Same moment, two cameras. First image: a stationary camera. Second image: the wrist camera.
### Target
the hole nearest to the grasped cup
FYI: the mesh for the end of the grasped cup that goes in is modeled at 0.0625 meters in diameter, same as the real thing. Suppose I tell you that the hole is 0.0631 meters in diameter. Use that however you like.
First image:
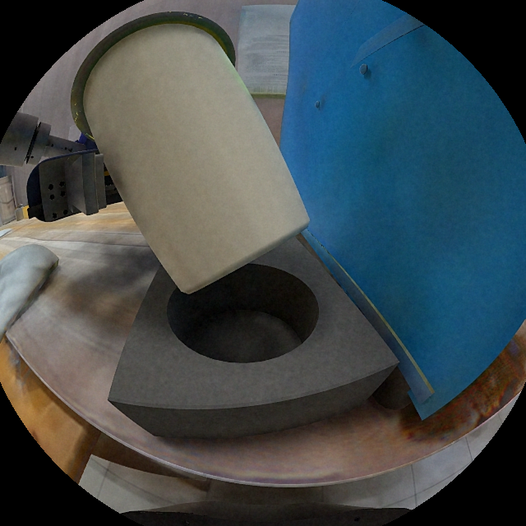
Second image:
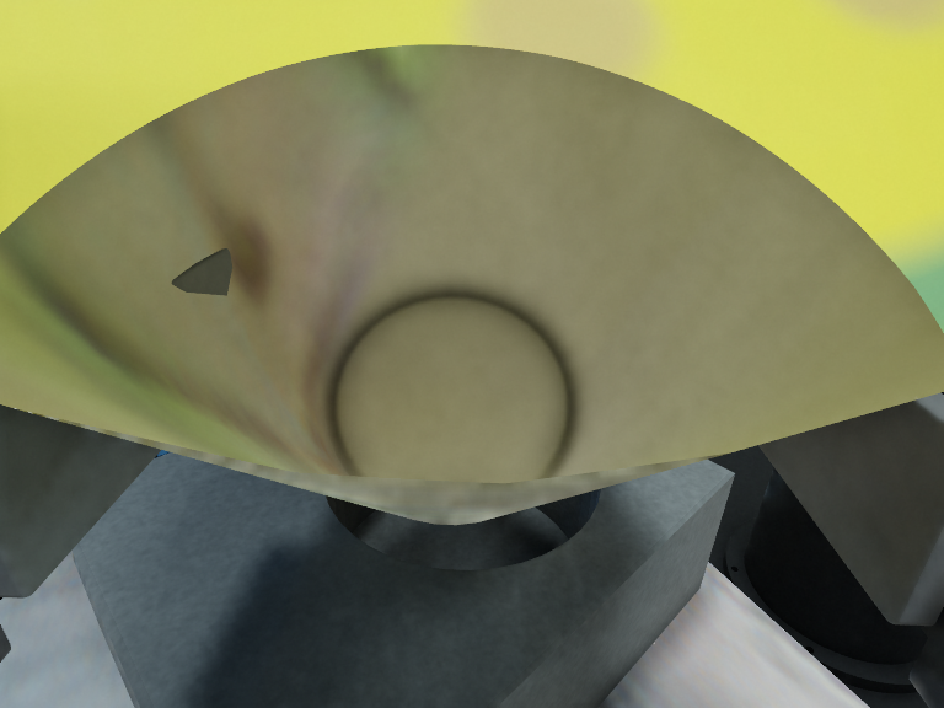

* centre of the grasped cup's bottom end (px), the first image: (247, 259)
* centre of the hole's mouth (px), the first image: (242, 298)
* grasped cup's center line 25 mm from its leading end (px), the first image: (216, 203)
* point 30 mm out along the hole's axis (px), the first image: (242, 228)
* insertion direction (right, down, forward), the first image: [-0.05, 0.89, 0.46]
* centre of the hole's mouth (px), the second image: (462, 461)
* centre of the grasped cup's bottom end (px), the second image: (452, 397)
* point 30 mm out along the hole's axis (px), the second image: (466, 346)
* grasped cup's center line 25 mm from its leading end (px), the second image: (452, 348)
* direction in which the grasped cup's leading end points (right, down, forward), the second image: [-0.04, 0.42, 0.91]
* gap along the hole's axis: 17.2 mm
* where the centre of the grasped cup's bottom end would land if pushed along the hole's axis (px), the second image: (450, 460)
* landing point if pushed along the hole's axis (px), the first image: (247, 295)
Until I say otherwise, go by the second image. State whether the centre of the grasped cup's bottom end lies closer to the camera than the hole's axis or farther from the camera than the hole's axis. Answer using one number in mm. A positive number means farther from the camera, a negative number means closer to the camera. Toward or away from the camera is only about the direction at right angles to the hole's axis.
0.3
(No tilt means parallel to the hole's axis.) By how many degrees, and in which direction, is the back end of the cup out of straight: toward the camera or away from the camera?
38.0°, toward the camera
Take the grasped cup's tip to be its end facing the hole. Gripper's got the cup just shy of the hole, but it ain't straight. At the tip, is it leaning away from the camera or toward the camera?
Away
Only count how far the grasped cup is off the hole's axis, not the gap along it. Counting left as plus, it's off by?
2.8 mm
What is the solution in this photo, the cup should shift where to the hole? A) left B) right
B
